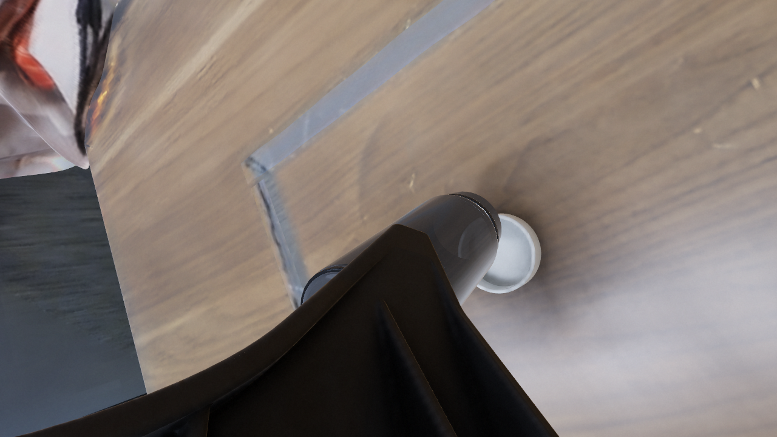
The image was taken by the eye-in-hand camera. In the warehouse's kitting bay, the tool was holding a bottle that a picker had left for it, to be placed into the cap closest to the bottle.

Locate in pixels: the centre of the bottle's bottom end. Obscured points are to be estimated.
x=465, y=226
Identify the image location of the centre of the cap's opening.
x=494, y=253
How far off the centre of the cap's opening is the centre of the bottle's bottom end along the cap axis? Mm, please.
17 mm
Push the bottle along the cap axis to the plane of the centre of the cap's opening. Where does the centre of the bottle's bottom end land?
x=480, y=224
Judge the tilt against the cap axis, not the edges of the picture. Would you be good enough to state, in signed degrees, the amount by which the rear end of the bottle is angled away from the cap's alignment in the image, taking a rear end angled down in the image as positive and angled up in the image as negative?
+16°
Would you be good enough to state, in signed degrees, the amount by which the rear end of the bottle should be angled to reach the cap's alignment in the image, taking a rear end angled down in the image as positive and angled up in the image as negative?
-16°
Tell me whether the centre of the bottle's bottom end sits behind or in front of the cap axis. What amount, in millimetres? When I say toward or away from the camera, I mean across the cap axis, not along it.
3 mm behind
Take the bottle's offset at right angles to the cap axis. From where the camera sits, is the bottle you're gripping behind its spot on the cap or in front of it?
Behind
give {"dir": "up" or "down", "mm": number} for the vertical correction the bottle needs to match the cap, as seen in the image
{"dir": "down", "mm": 14}
